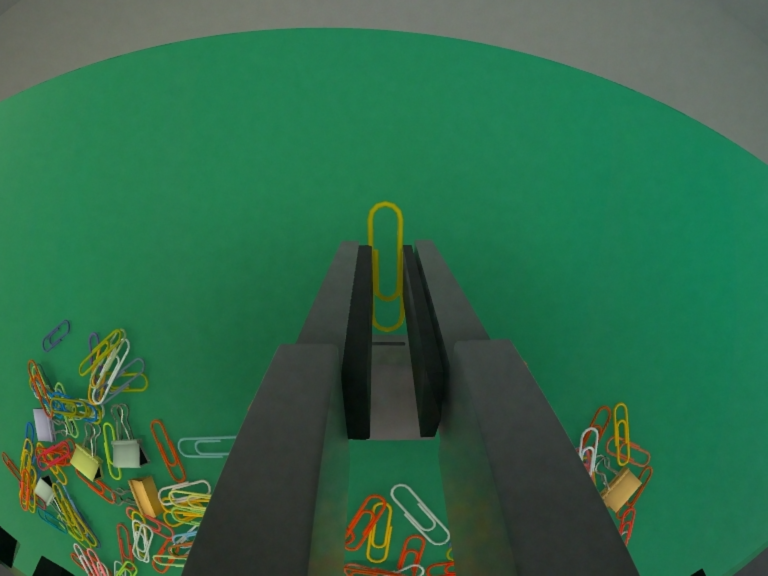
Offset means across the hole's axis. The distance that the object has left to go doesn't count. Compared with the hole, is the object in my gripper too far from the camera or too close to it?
It's too close to the camera.

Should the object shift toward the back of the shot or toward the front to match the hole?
Toward the back
